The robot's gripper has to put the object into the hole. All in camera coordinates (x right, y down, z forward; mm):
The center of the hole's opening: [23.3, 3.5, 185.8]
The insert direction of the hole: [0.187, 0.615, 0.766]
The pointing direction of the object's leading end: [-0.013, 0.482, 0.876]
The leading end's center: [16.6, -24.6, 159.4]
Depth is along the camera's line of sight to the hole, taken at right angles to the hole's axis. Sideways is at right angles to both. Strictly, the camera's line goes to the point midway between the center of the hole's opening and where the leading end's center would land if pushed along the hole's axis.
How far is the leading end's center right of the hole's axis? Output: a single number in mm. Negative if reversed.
0.7
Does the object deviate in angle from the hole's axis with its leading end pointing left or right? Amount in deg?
11 degrees left
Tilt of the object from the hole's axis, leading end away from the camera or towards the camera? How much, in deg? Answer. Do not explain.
11 degrees away
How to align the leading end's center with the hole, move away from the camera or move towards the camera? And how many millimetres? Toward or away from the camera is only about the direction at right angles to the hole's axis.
5.3 mm towards
